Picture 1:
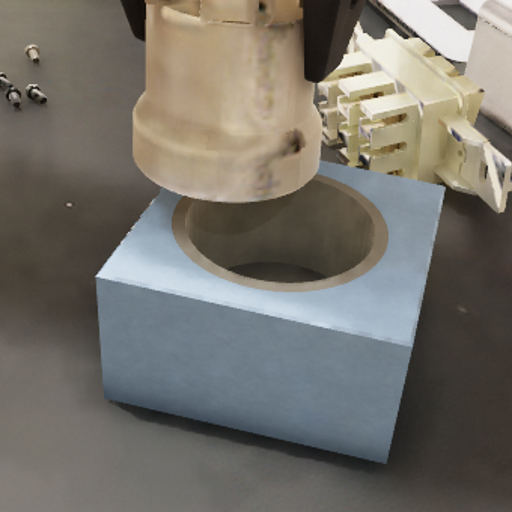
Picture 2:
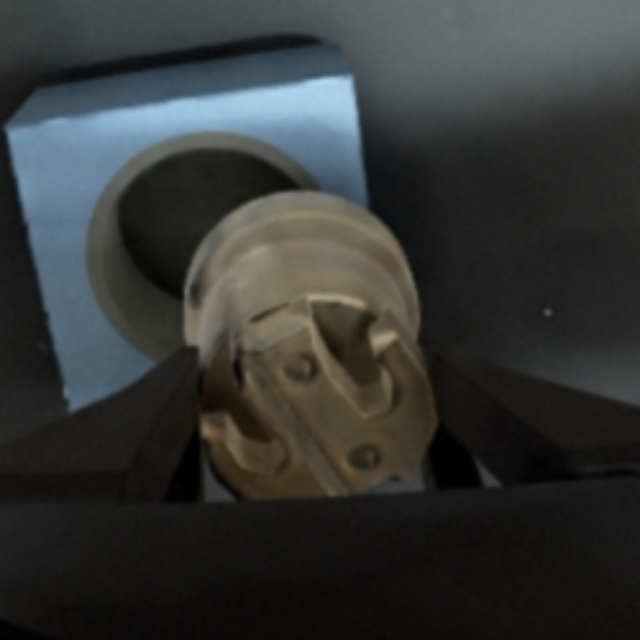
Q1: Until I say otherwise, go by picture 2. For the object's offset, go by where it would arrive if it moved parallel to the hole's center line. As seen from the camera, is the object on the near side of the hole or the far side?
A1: far

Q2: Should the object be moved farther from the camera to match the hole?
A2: No

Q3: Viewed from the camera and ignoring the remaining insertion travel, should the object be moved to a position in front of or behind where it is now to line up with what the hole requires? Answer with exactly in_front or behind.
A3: in_front

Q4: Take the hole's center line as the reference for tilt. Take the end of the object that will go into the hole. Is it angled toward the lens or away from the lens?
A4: Toward the lens

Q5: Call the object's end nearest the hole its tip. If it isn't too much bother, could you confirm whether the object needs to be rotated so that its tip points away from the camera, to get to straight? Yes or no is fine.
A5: Yes

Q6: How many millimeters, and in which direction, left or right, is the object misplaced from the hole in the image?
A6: 15 mm, right

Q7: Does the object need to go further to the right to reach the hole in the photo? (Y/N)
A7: N

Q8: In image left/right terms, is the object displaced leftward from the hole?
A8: No
